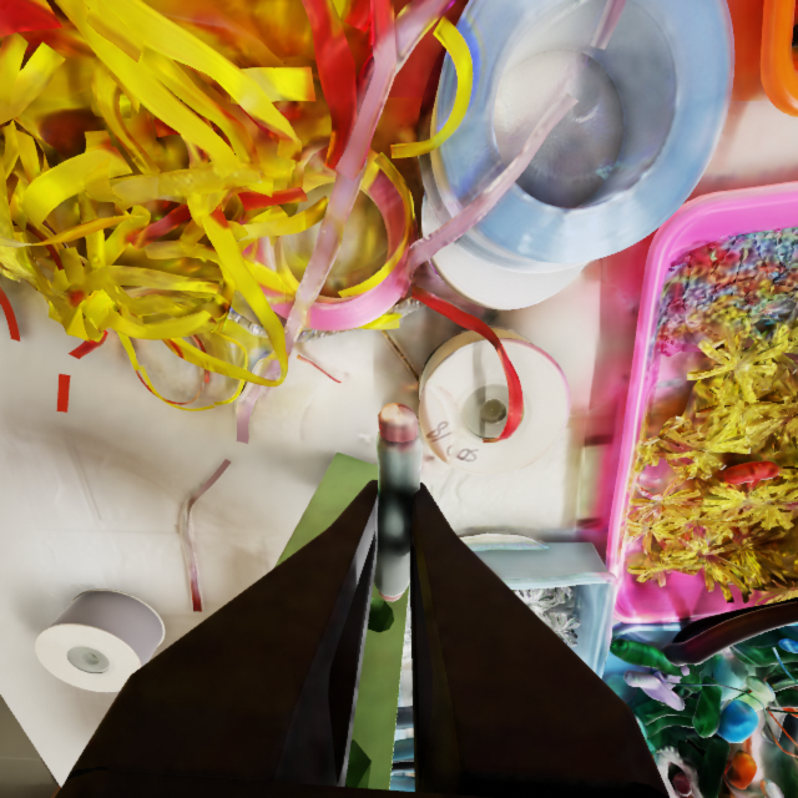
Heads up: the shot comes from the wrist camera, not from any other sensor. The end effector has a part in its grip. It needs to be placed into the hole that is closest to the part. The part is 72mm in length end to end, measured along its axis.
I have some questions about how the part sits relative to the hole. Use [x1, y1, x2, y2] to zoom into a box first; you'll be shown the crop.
[310, 480, 510, 680]
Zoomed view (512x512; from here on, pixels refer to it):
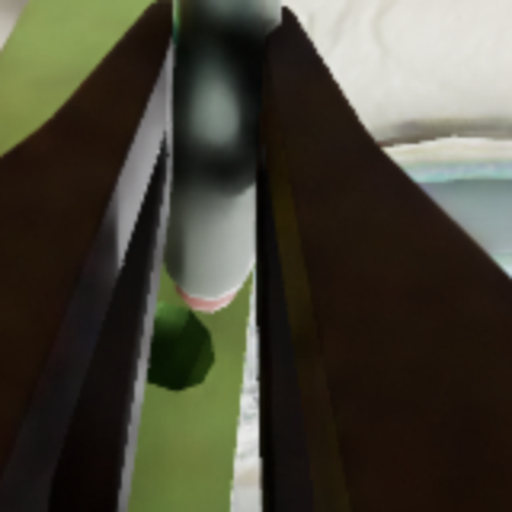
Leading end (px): [206, 292]
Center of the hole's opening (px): [170, 344]
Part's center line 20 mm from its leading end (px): [211, 186]
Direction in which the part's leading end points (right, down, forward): [-0.04, 0.89, 0.45]

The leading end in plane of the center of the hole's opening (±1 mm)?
No
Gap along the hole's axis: 10.8 mm
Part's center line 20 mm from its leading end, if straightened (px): [255, 183]
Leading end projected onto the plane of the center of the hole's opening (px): [182, 346]

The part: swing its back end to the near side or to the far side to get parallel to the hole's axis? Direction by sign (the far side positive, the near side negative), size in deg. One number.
9

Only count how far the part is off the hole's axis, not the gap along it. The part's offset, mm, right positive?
1.6 mm

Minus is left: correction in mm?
-1.6 mm

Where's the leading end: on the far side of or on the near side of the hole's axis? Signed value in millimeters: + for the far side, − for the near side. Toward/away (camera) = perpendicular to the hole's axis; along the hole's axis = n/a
0.7

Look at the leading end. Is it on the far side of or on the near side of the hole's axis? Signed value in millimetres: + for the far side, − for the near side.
0.7

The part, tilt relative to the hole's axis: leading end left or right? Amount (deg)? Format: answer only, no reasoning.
14° right

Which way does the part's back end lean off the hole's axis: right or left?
Left
